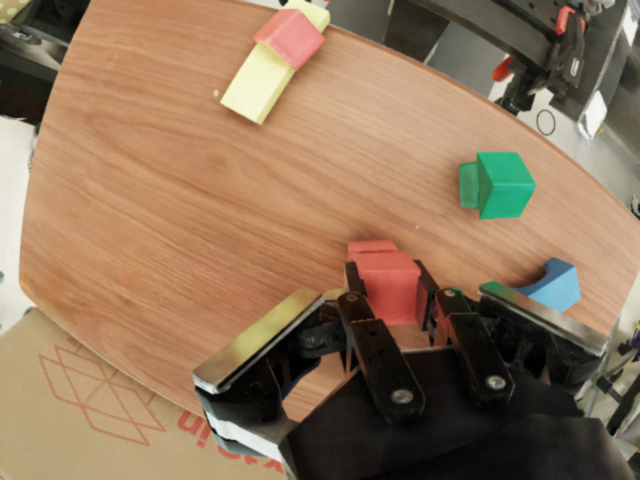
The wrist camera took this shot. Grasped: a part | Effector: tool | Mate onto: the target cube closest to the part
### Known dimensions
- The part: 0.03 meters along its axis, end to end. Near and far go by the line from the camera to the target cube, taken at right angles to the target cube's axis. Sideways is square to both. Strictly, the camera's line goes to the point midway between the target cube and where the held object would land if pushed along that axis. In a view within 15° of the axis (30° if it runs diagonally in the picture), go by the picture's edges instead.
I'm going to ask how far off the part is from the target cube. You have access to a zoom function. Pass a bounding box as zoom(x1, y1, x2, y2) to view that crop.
zoom(320, 220, 420, 320)
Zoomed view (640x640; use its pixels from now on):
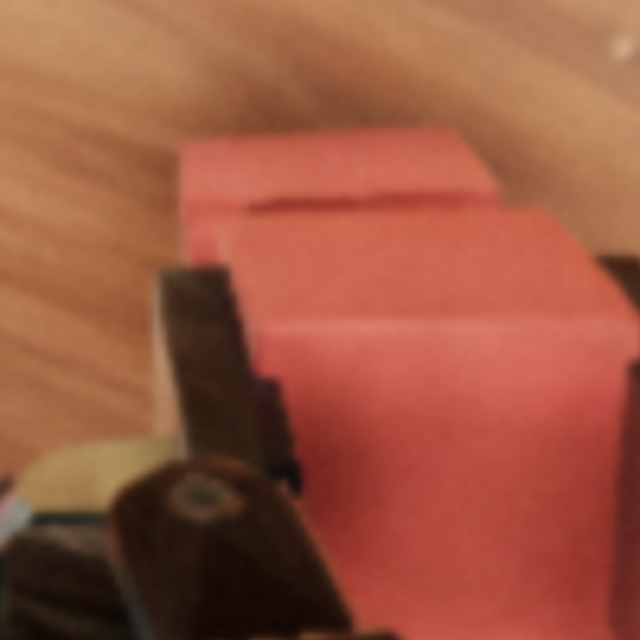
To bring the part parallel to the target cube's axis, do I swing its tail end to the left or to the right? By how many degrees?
left, 2°
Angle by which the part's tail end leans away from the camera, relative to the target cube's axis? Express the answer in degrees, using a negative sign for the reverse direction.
4
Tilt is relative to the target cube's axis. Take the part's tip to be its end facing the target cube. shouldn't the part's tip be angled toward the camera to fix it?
no
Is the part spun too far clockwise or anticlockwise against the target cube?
clockwise
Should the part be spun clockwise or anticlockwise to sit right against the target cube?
anticlockwise
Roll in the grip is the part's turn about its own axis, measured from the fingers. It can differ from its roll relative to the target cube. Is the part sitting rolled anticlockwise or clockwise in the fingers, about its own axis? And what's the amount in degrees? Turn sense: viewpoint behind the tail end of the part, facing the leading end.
0°
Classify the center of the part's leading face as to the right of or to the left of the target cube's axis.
right
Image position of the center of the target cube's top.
[350, 352]
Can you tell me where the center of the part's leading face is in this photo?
[379, 365]
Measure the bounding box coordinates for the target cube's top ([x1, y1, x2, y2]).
[183, 183, 507, 514]
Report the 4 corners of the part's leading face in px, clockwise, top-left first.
[216, 211], [547, 204], [528, 508], [212, 519]
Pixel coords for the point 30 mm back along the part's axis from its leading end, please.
[446, 498]
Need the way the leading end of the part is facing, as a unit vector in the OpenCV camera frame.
[0.01, -0.22, 0.98]
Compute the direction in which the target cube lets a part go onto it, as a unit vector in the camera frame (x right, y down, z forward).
[0.07, -0.18, 0.98]
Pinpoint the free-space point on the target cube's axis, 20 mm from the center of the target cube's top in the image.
[374, 421]
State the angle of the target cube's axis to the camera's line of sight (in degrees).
18°
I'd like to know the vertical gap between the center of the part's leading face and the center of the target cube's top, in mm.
6.9 mm
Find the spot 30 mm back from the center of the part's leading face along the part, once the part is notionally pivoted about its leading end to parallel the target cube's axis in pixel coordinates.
[423, 482]
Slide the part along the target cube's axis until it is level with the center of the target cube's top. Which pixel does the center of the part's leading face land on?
[370, 343]
